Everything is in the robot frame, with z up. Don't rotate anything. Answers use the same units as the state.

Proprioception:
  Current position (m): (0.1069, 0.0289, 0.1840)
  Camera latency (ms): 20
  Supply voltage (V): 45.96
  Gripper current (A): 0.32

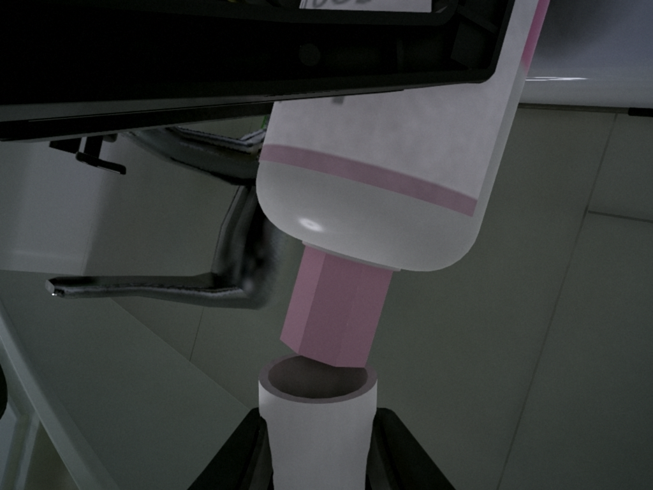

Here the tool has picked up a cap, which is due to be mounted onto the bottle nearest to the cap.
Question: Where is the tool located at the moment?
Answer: (0.1069, 0.0289, 0.1840)
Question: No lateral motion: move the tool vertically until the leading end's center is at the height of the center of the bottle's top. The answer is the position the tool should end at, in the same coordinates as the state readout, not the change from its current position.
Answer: (0.1069, 0.0289, 0.1788)
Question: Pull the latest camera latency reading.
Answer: 20 ms
